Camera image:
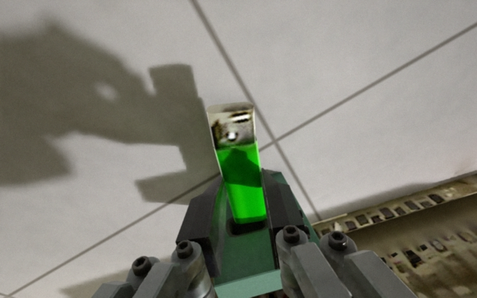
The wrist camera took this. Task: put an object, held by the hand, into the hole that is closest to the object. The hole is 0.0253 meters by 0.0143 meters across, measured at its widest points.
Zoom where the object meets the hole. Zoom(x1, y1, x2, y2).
zoom(160, 80, 330, 250)
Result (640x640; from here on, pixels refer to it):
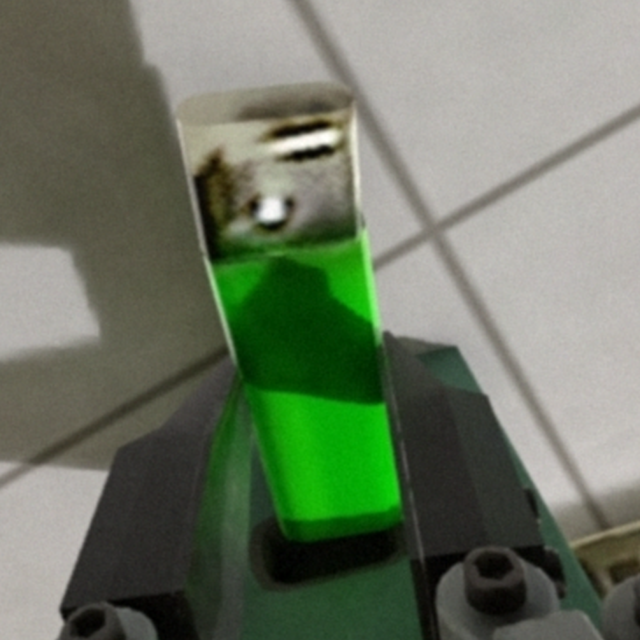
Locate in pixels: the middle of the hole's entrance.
(329, 539)
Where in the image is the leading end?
(341, 508)
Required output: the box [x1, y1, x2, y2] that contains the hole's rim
[261, 499, 399, 583]
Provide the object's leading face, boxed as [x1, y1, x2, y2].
[279, 477, 405, 542]
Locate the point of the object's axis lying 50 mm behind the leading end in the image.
(298, 289)
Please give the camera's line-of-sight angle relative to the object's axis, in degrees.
40°
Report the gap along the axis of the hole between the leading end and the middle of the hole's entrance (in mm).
3.8 mm
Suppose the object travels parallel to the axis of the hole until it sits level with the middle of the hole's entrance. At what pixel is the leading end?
(344, 522)
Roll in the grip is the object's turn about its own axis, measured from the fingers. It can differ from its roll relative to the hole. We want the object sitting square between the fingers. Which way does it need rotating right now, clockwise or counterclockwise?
It needs rotating clockwise, by 3°.
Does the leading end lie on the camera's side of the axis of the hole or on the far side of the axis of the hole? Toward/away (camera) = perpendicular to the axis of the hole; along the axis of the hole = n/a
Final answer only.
far side
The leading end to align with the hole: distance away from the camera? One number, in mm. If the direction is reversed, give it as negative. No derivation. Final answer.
-3.2
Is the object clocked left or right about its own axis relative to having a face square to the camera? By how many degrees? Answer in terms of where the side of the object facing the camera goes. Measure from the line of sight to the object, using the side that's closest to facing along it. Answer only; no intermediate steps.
left, 3°
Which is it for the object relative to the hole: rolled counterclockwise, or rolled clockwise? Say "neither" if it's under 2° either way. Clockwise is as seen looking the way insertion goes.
clockwise
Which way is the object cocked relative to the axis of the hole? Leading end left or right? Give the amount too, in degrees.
right, 1°
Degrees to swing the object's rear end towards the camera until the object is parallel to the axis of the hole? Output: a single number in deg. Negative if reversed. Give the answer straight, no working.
0
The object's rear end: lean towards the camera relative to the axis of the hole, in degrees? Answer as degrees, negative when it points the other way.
0
